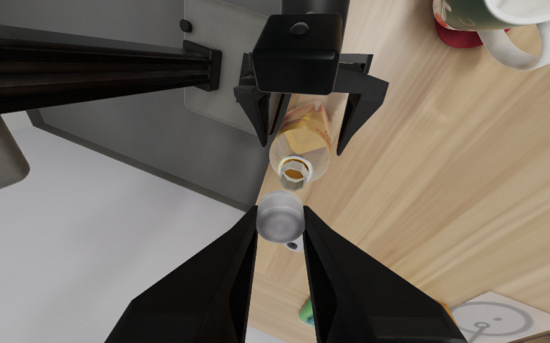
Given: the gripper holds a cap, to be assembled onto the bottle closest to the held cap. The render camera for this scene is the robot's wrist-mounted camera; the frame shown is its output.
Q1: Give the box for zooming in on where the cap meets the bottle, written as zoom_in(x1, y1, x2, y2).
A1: zoom_in(230, 150, 330, 250)
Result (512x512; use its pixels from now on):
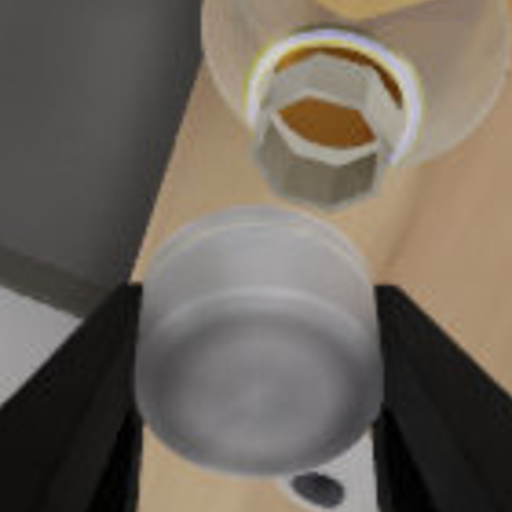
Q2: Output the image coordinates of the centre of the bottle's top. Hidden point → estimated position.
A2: (318, 153)
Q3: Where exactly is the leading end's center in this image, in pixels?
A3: (257, 303)
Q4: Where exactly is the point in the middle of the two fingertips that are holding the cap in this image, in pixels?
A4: (257, 321)
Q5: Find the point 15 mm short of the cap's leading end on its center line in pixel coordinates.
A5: (258, 389)
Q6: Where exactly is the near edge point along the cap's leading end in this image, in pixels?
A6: (282, 207)
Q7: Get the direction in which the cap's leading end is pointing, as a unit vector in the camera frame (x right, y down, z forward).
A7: [0.02, -0.46, 0.89]
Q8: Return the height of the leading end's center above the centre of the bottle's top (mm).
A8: 37 mm
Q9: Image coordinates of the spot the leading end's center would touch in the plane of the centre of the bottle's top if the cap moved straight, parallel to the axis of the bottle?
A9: (304, 149)
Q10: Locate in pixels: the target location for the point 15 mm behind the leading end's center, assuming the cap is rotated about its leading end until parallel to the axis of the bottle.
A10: (230, 392)
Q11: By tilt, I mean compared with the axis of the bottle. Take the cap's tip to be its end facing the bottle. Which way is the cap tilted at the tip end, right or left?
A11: Left
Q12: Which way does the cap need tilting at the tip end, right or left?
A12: Right
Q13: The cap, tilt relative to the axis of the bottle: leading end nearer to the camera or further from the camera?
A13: further
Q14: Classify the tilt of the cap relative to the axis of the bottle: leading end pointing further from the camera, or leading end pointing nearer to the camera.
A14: further
